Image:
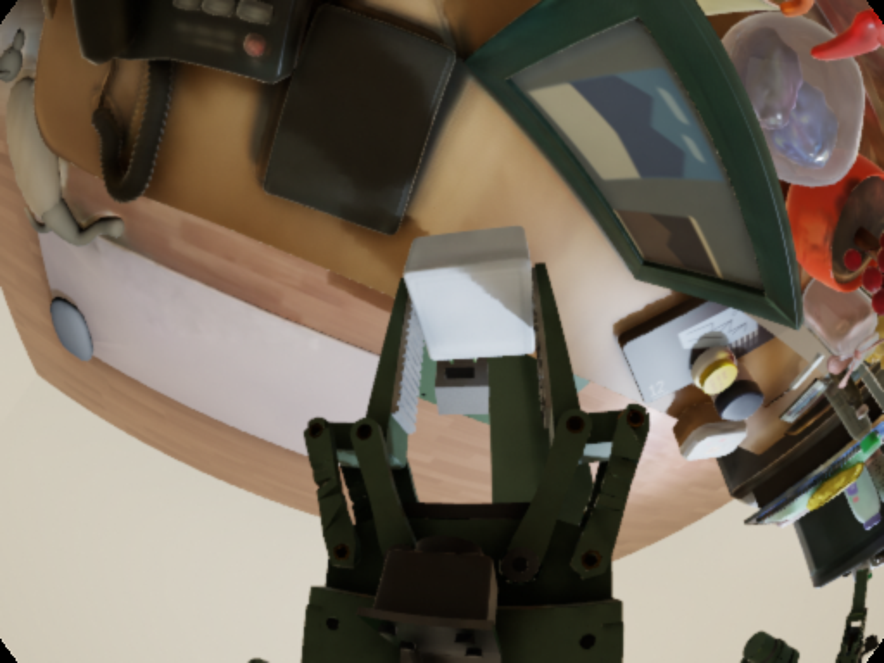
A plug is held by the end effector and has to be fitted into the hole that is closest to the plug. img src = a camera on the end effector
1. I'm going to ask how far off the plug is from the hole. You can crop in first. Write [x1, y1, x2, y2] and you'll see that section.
[390, 220, 570, 400]
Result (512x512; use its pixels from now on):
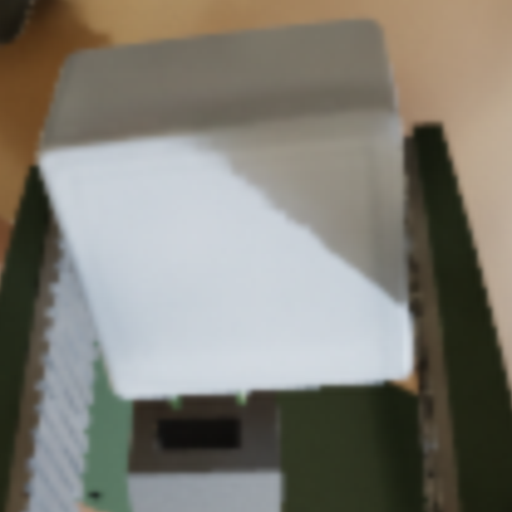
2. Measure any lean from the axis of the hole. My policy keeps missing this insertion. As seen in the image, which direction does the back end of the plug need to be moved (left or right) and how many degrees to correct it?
Right, 7 degrees
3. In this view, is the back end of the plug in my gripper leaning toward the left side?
Yes
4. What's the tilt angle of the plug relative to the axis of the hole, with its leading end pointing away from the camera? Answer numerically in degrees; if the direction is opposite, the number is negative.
4
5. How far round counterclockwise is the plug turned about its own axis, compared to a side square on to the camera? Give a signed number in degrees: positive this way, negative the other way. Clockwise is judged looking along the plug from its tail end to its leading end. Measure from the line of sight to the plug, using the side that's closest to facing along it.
-13
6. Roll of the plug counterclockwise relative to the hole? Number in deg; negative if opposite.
-3
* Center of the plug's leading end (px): (209, 395)
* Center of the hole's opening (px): (197, 433)
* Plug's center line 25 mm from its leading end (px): (187, 302)
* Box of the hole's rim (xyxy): [154, 416, 239, 451]
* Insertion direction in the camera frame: [0.09, 0.77, 0.63]
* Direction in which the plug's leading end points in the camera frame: [0.20, 0.71, 0.67]
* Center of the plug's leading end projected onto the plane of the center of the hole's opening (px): (212, 439)
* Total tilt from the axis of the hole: 8°
